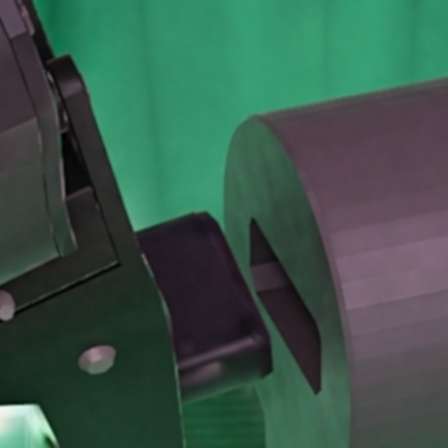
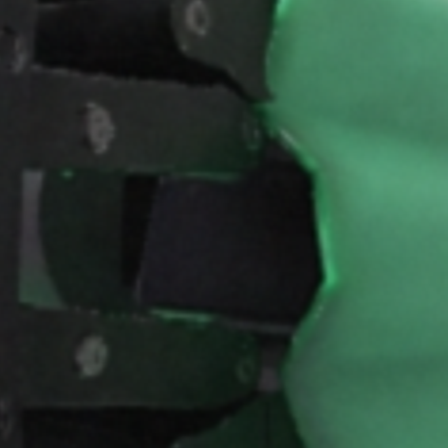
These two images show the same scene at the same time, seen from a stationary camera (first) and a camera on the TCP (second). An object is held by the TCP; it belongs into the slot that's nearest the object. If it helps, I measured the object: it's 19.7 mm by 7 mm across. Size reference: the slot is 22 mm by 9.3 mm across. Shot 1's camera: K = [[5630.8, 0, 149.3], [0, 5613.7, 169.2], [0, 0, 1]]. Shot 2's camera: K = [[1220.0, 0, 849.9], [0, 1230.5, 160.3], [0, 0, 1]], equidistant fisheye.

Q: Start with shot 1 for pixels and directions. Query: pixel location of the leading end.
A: (246, 289)
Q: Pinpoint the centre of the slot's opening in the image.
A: (285, 306)
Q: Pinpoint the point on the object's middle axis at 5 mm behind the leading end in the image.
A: (200, 304)
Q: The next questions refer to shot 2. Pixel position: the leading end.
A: (157, 245)
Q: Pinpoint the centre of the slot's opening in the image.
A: (147, 213)
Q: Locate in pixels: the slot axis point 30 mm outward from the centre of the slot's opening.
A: (274, 218)
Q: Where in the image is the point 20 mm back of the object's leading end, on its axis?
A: (255, 251)
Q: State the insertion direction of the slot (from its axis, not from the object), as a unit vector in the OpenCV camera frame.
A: [-0.93, 0.01, 0.38]
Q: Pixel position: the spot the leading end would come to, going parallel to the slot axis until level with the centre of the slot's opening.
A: (148, 244)
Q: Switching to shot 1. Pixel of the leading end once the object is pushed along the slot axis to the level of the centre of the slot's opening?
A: (270, 284)
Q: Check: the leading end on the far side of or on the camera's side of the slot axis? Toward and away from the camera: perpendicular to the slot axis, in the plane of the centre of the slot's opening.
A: far side
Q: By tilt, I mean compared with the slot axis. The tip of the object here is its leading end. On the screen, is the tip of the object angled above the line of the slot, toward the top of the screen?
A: Yes
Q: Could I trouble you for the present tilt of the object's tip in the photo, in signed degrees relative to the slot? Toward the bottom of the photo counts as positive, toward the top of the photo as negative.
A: -6°
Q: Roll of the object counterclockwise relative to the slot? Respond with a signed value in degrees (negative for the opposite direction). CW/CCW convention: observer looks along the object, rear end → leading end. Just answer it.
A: -13
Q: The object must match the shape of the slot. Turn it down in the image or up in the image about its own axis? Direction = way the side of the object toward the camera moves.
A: up
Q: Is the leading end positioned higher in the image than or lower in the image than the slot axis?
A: higher
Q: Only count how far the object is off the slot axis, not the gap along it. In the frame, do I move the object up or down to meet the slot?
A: down
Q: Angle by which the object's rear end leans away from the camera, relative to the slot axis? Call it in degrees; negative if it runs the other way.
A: 5
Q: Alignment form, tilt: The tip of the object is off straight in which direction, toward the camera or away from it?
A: The tip is off straight by 5° toward the camera.
